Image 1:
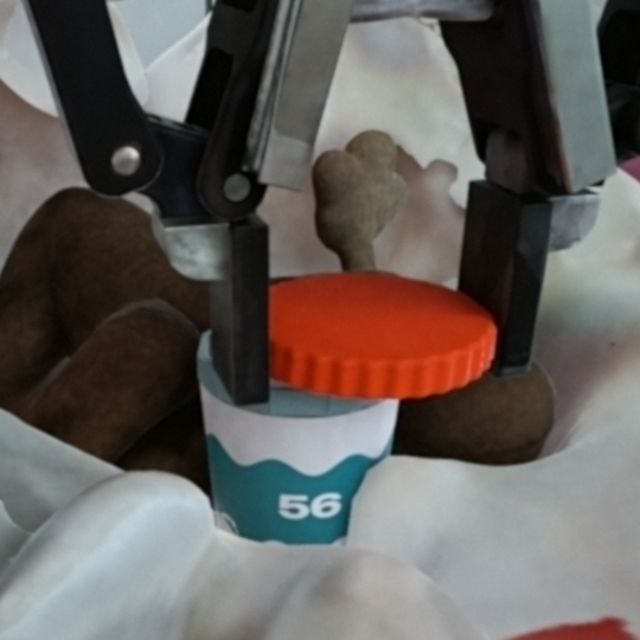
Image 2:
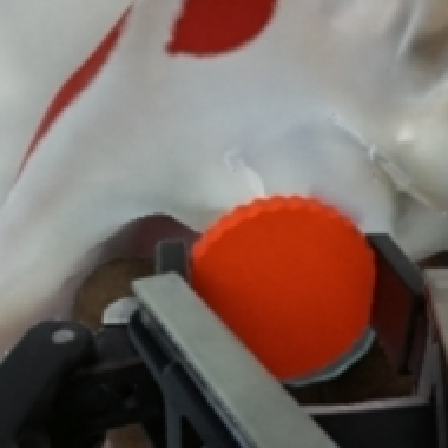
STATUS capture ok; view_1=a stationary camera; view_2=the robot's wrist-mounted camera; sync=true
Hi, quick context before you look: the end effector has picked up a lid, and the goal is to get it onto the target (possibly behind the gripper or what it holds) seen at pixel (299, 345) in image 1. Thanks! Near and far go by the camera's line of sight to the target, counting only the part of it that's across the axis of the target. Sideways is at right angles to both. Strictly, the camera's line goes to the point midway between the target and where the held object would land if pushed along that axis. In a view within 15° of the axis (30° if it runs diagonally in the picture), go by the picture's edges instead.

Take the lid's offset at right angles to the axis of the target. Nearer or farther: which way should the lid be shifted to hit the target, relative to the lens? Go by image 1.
Farther
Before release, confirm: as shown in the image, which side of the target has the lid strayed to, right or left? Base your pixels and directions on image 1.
Right
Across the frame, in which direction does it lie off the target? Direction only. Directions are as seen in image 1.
right
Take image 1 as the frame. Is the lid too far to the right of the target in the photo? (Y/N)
Y
